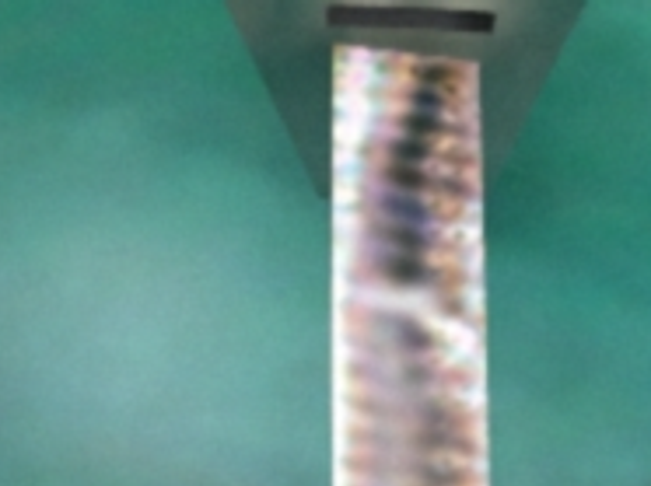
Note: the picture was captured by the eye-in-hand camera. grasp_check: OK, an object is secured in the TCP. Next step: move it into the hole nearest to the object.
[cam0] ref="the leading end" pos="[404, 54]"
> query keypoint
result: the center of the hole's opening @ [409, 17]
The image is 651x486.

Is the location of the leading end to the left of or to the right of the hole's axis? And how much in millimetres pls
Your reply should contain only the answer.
left, 0.2 mm
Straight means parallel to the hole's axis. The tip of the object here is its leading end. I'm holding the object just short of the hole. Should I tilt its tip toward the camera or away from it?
Toward the camera.
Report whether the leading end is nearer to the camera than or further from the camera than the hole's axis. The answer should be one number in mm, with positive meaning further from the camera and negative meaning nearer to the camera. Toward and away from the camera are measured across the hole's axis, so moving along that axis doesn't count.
7.5
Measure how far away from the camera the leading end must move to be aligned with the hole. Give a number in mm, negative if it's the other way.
-7.5
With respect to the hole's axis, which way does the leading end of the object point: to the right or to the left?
left
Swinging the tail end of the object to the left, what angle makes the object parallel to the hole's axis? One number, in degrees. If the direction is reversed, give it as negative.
3
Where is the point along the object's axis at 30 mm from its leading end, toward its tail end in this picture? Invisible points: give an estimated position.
[404, 381]
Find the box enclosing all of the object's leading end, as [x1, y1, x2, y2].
[332, 43, 478, 66]
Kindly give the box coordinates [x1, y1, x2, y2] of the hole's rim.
[321, 4, 498, 33]
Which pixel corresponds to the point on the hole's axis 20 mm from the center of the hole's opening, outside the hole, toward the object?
[393, 249]
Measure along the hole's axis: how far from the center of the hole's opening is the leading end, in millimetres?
0.9 mm
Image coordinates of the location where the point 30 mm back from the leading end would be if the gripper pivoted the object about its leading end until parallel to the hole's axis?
[384, 383]
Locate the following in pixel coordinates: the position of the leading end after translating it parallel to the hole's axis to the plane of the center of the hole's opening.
[404, 45]
